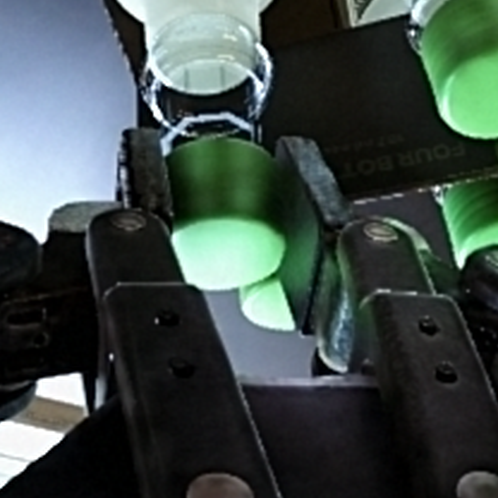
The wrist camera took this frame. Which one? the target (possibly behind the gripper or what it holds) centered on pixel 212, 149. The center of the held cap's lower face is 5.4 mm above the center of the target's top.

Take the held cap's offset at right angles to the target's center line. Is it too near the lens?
No

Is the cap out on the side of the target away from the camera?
Yes

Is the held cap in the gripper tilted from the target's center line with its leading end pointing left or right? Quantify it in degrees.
0°

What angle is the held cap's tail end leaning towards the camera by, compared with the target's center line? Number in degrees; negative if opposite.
-1

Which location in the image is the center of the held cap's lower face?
(215,178)

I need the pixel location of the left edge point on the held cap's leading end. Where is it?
(149,183)

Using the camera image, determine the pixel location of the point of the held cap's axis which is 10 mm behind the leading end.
(218,221)

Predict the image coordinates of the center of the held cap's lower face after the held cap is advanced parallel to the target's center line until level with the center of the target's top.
(213,157)

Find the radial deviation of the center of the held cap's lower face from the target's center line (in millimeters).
2.5 mm
